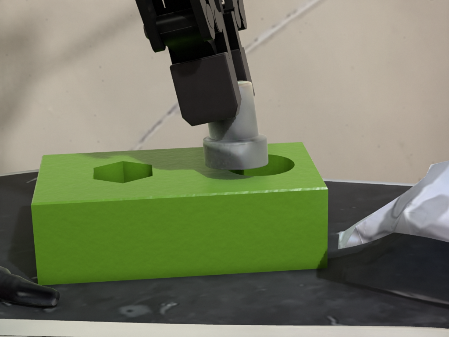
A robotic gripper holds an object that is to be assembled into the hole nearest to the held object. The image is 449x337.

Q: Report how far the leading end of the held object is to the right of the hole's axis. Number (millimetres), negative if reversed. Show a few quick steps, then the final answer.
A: Bottom at (236, 164), hole at (259, 164)
Gap along the axis ≈ 2.8 mm
Pushed straight in, it lands at (236, 172)
Its miss has a component of 23.0 px to the left
Scale that way ≈ 3.06 px/mm
Offset = 23.0 / 3.06 = 7.5 mm
=> -7.5
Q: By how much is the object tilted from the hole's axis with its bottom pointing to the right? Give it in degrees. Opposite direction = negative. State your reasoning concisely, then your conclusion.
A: Bottom at (236, 164)
10 mm back along its center line: (235, 133)
If it were straight, that would be at (235, 134)
The difference has a component of 0.5 px to the left
At about 3.12 px/mm, that's 0.5 / 3.12 = 0.2 mm
Its top leans asin(0.2 / 10) = 1° that way, so its bottom points to the right
=> 1
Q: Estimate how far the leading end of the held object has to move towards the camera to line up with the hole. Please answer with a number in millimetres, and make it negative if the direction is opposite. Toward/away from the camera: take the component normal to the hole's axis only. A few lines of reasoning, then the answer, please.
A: Bottom at (236, 164), hole at (259, 164)
Gap along the axis ≈ 2.8 mm
Pushed straight in, it lands at (236, 172)
Its miss has a component of 7.8 px nearer to the camera
Scale that way ≈ 1.0 px/mm
Offset = 7.8 / 1.0 = 7.8 mm
=> -7.8
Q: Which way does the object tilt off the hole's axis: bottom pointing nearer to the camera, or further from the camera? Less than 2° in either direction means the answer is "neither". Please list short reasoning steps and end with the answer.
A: If it were straight, the object would be seen about 71° from end-on
It's seen about 80° from end-on
Its top leans 80 - 71 = 9° further from the camera, so its bottom points nearer to the camera
=> nearer
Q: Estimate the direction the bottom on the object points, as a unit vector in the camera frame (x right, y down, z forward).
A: [0.04, 0.98, 0.18]
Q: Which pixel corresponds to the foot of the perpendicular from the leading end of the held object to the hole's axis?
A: (259, 156)
